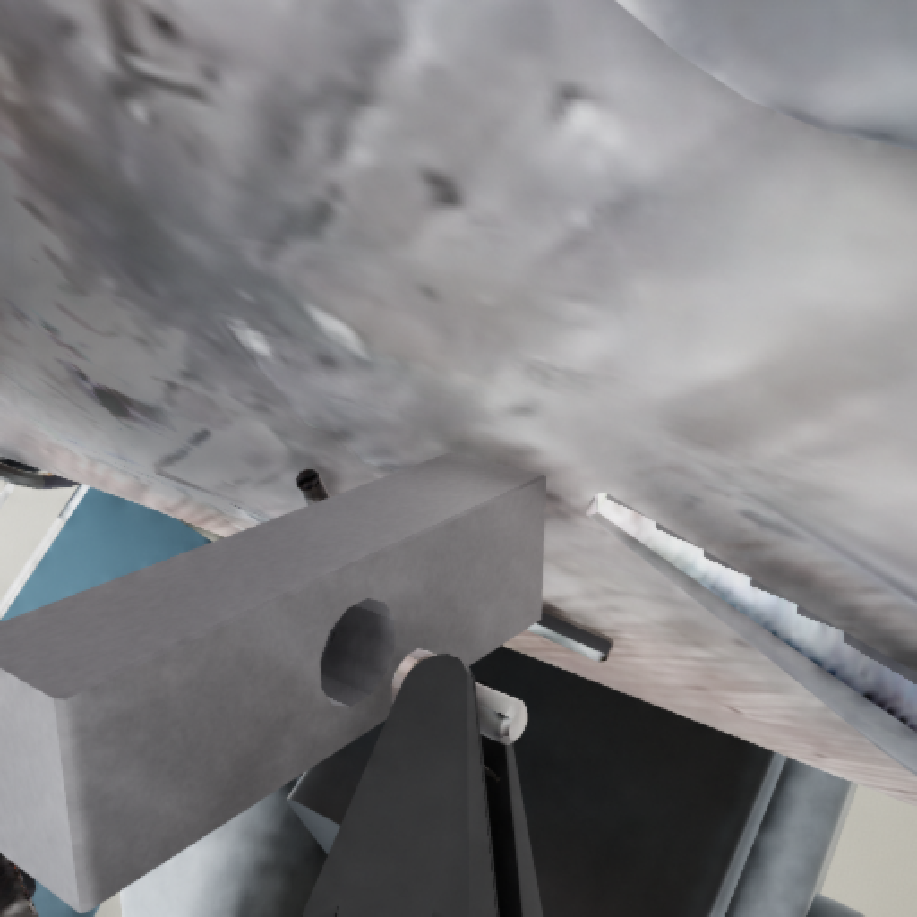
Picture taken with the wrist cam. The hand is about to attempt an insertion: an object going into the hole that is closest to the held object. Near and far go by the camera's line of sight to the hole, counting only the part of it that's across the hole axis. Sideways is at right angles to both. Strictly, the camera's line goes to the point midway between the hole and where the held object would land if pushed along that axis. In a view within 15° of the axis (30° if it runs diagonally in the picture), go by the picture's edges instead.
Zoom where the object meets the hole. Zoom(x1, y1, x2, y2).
zoom(250, 460, 570, 780)
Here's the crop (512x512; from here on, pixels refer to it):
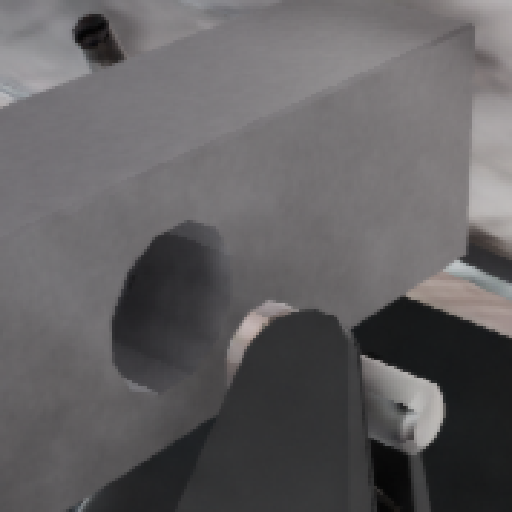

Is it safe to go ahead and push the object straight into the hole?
Yes. It's lined up and straight, so push it straight in.
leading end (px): x=245, y=345
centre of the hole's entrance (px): x=174, y=307
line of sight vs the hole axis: 53°
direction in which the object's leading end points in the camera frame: [-0.80, -0.20, 0.57]
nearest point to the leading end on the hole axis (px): x=236, y=332
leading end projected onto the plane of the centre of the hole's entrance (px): x=183, y=320
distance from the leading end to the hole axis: 1.8 mm
